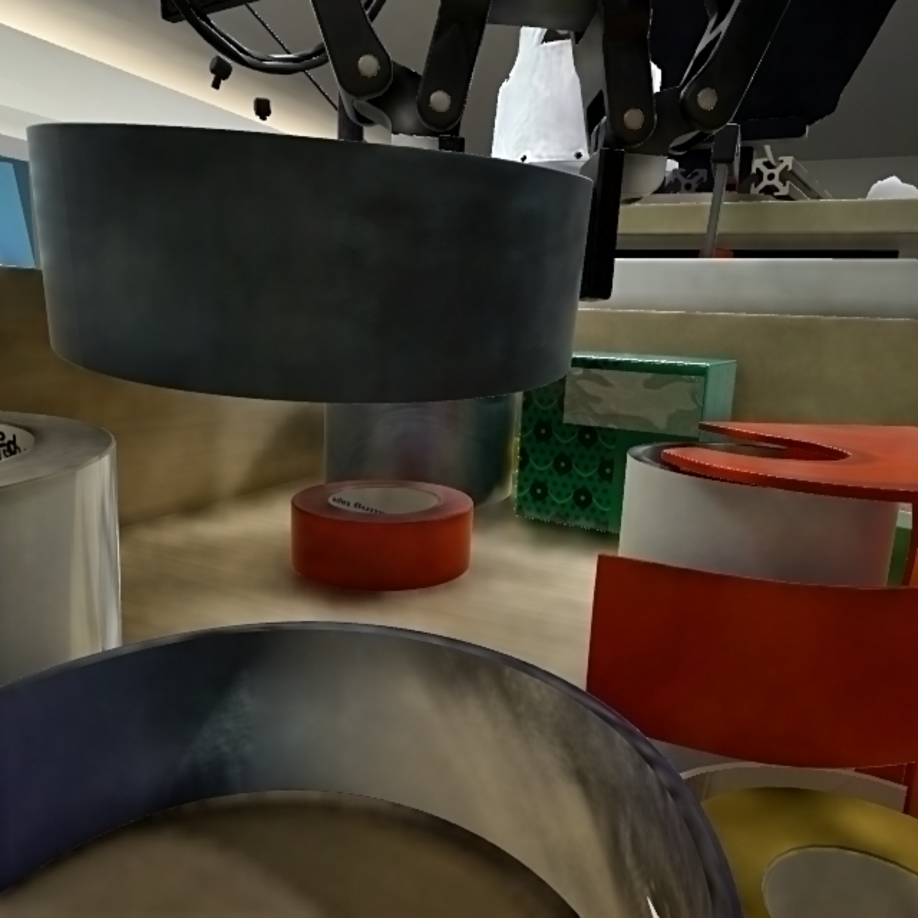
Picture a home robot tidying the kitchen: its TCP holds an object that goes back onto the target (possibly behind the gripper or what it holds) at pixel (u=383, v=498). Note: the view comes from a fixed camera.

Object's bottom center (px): (328, 342)
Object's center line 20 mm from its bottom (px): (329, 271)
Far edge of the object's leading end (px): (335, 310)
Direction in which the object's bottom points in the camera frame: [-0.08, 0.94, 0.32]
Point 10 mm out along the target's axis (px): (384, 465)
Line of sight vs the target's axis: 75.3 degrees
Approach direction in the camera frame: [-0.04, 0.98, 0.20]
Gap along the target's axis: 44.8 mm
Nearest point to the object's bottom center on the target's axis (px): (387, 345)
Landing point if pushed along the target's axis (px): (327, 492)
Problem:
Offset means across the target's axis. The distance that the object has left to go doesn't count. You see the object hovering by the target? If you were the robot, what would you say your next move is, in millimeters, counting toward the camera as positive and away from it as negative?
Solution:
+6.3 mm
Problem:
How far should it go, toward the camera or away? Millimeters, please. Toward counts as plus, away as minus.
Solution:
+6.3 mm
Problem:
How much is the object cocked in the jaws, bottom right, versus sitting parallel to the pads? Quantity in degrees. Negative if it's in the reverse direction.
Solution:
-0.1
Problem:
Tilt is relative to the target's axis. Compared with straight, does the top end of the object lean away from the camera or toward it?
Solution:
toward
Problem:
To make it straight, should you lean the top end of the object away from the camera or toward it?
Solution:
away
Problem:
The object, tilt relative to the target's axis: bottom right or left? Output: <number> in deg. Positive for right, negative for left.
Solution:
-0.9
